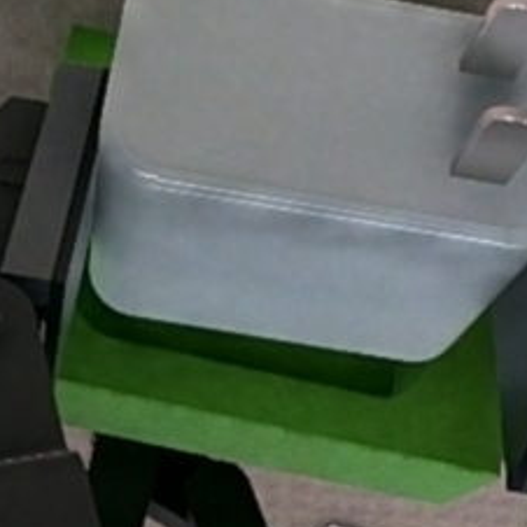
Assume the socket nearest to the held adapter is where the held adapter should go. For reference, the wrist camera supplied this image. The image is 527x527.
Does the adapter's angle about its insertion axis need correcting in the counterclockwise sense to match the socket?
No.
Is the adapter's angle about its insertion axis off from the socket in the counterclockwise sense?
Yes.
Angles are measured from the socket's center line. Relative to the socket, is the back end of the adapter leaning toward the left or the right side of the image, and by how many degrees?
Toward the left side, 4 degrees
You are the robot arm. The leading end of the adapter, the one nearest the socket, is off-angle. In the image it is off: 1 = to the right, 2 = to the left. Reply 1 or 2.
1
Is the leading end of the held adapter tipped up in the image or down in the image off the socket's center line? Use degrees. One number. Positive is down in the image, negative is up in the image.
1
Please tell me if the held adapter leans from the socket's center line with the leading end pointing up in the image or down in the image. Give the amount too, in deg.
1° down
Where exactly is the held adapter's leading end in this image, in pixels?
(281, 246)
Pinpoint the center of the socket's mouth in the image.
(263, 271)
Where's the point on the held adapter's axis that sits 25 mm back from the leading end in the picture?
(309, 183)
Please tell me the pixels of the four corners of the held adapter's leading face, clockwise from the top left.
(118, 126), (466, 188), (451, 371), (81, 309)
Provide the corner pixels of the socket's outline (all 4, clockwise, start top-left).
(109, 139), (445, 220), (421, 406), (63, 327)
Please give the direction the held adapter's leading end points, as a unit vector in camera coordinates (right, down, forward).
[-0.16, 0.43, 0.89]
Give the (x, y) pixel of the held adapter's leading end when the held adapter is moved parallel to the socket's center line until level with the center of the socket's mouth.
(263, 272)
